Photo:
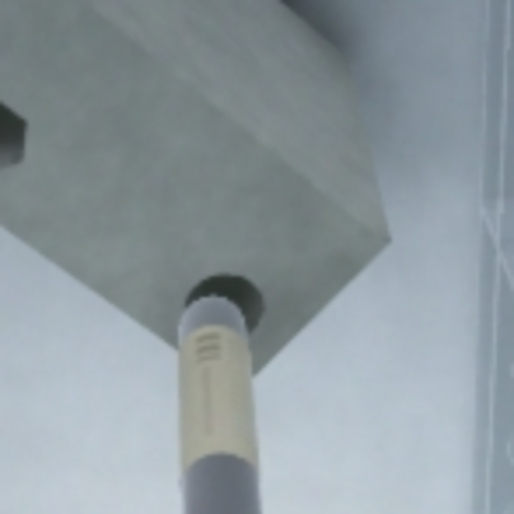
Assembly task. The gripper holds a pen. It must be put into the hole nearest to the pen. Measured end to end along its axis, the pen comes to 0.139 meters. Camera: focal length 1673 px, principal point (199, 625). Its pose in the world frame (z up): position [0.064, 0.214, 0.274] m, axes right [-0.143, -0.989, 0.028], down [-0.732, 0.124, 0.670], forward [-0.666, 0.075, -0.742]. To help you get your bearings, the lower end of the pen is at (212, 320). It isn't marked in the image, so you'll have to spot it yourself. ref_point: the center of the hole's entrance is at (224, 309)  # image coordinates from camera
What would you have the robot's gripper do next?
Tilt the pen's back end 4° to the far side, pivoting on its leading end. Shift the pen 0.19 cm right. Then guide it straight in.
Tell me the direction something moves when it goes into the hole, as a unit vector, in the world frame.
[0.00, 0.00, -1.00]
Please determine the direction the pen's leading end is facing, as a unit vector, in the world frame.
[-0.07, 0.00, -1.00]
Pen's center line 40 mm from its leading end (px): (220, 470)
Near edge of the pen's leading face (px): (210, 292)
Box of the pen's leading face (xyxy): [181, 292, 242, 347]
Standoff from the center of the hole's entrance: 0.30 cm
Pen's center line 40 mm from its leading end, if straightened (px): (222, 487)
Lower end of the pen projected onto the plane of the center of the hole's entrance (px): (211, 309)
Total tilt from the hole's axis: 4°
